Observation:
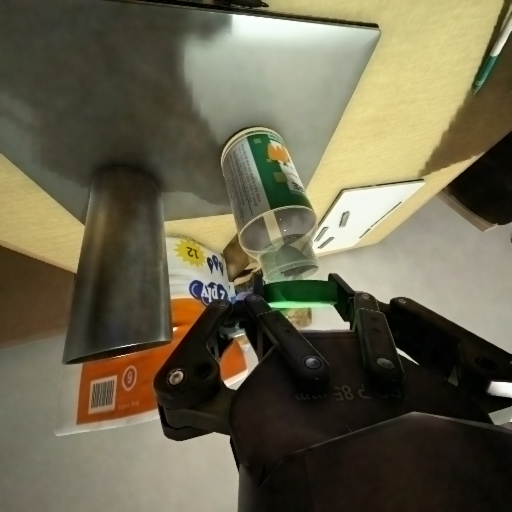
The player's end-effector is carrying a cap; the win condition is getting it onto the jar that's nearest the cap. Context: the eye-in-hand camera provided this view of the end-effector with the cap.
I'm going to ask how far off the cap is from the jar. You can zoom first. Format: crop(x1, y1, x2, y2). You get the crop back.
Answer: crop(210, 200, 360, 350)
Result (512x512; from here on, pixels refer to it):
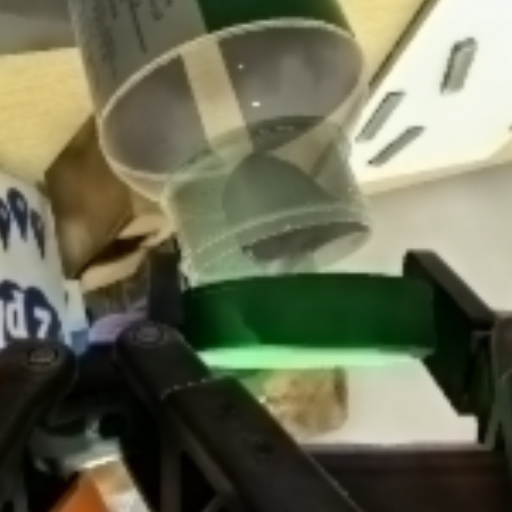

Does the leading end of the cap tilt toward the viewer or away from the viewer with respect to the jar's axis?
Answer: toward

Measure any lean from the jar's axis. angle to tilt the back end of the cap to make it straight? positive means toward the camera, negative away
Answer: +2°

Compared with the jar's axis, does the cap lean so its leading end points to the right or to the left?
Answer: right

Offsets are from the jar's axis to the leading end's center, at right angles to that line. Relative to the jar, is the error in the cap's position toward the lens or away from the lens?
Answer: Toward the lens

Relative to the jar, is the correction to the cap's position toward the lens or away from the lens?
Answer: Away from the lens
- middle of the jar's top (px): (281, 261)
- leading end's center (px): (297, 298)
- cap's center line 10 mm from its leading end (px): (300, 341)
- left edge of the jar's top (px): (191, 289)
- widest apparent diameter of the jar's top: 195 px
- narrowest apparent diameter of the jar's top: 50 px
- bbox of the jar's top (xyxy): [189, 220, 375, 294]
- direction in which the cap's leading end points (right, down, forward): [-0.01, -0.95, 0.32]

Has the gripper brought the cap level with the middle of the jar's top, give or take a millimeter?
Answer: no
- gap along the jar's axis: 15 mm
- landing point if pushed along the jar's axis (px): (278, 241)
